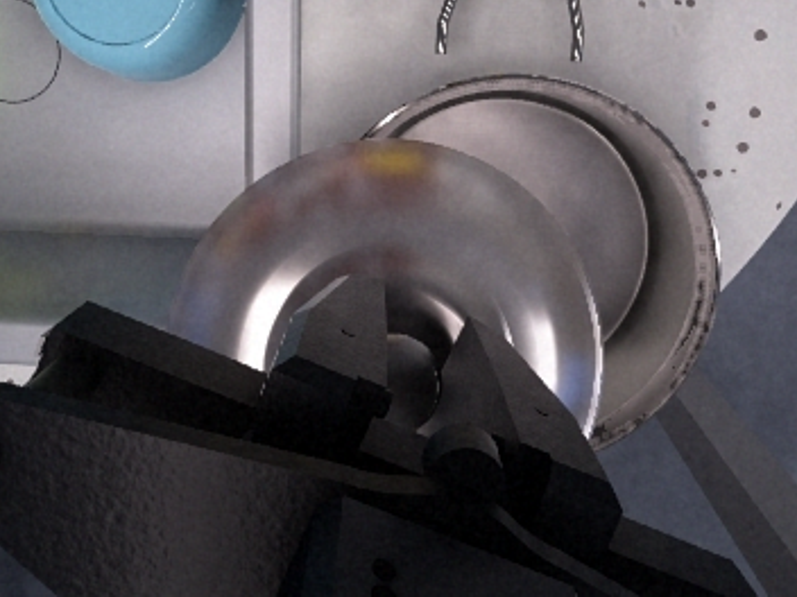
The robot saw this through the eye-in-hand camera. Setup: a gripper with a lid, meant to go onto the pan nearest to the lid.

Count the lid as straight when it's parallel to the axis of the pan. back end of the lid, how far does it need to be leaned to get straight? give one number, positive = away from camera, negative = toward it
+11°
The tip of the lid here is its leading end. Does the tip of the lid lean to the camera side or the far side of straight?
It leans to the far side, by 11°.
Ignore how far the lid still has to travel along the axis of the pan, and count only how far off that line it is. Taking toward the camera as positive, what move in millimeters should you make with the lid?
11.2 mm
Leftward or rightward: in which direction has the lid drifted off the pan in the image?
Leftward
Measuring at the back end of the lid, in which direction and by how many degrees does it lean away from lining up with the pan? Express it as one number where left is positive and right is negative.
-7°
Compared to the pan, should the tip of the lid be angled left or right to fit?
Right.
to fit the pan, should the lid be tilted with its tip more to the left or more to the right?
right
